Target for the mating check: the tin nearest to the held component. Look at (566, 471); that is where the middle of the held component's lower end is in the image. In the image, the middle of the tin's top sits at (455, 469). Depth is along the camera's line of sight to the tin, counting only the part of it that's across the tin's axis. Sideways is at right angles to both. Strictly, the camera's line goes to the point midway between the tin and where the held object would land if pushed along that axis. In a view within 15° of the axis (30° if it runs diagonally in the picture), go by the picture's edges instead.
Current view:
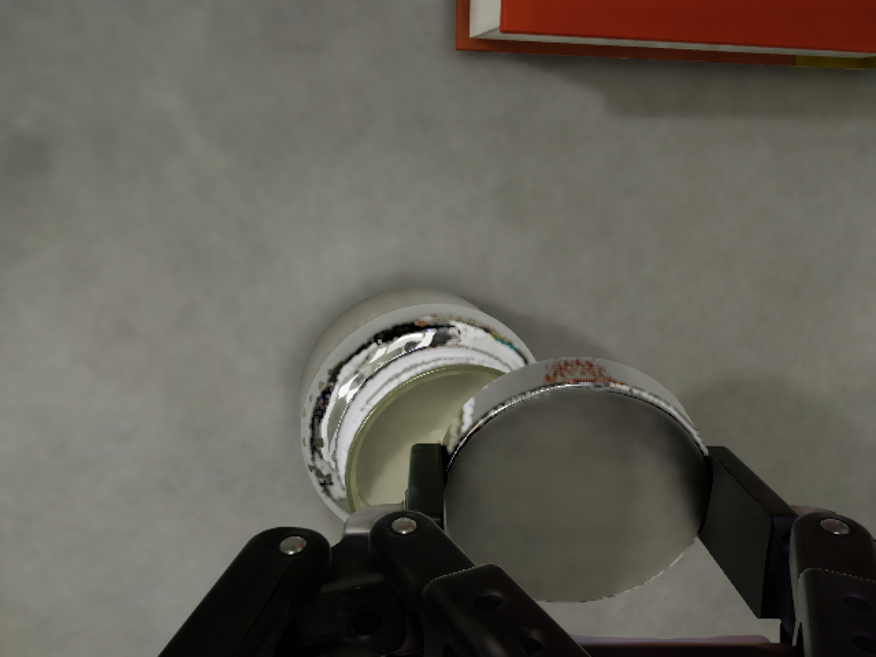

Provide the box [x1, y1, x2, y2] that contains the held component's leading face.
[437, 356, 697, 569]
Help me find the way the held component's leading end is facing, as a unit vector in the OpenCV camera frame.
[0.01, -0.42, 0.91]
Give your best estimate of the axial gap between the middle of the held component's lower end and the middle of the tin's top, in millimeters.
24.0
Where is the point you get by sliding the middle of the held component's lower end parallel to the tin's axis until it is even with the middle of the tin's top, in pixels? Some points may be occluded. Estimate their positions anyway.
(529, 431)
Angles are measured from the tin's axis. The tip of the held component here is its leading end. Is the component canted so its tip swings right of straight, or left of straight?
Right
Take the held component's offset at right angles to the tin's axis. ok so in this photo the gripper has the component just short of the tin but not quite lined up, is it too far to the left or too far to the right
too far to the right
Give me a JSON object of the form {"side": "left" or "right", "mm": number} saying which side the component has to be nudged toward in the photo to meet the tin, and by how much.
{"side": "left", "mm": 22.7}
